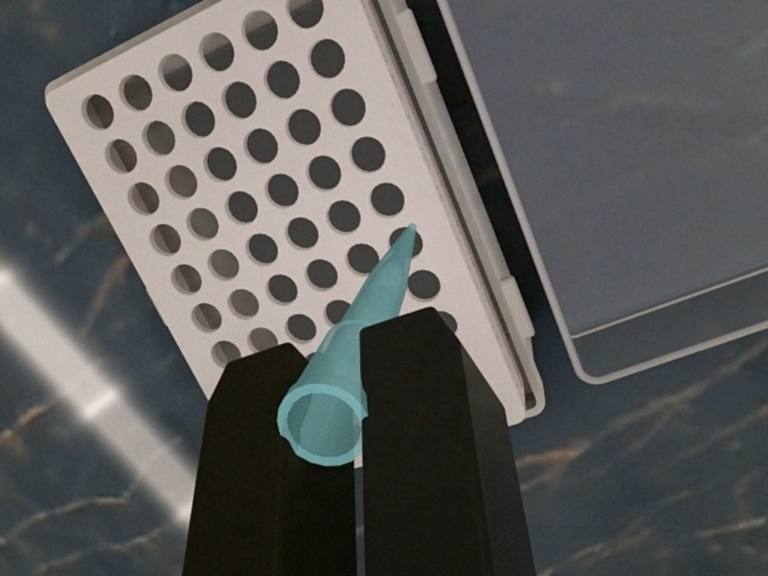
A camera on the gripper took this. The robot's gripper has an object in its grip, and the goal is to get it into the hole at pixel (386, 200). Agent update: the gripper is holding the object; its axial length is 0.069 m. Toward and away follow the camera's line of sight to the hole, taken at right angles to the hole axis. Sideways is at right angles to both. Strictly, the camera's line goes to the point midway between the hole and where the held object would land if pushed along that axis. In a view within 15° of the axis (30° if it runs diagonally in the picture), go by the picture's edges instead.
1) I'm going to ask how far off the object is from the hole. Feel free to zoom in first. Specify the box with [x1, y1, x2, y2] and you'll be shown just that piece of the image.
[330, 140, 480, 290]
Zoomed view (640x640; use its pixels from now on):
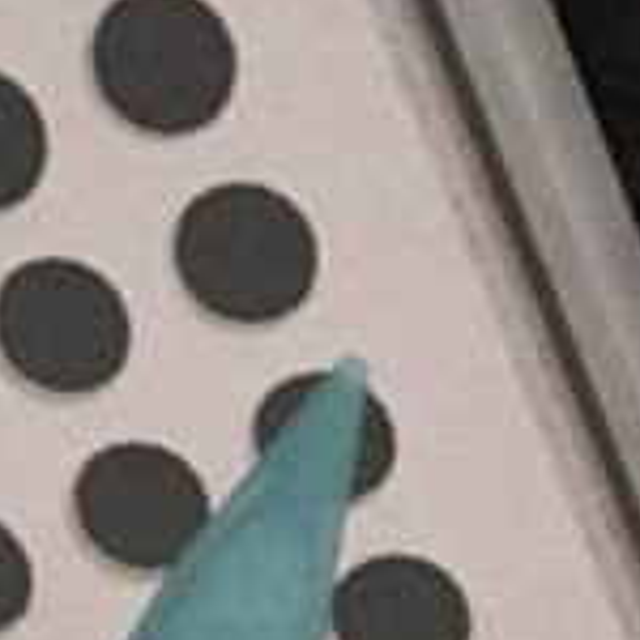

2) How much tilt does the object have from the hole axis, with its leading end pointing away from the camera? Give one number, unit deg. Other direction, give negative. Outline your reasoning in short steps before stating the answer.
Leading end at (351, 371)
30 mm back along its center line: (245, 603)
If it were straight, that would be at (249, 587)
The difference has a component of 15.8 px further from the camera
At about 26.14 px/mm, that's 15.8 / 26.14 = 0.6 mm
Its tail end leans asin(0.6 / 30) = 1° that way, so its leading end points nearer to the camera
So: -1

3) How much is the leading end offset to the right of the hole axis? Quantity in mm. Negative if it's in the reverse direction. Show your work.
Leading end at (351, 371), hole at (242, 258)
Gap along the axis ≈ 15.2 mm
Pushed straight in, it lands at (388, 294)
Its miss has a component of 144.3 px to the right
Scale that way ≈ 19.75 px/mm
Offset = 144.3 / 19.75 = 7.3 mm
So: 7.3
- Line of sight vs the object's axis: 18°
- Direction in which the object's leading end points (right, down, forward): [0.17, -0.36, 0.92]
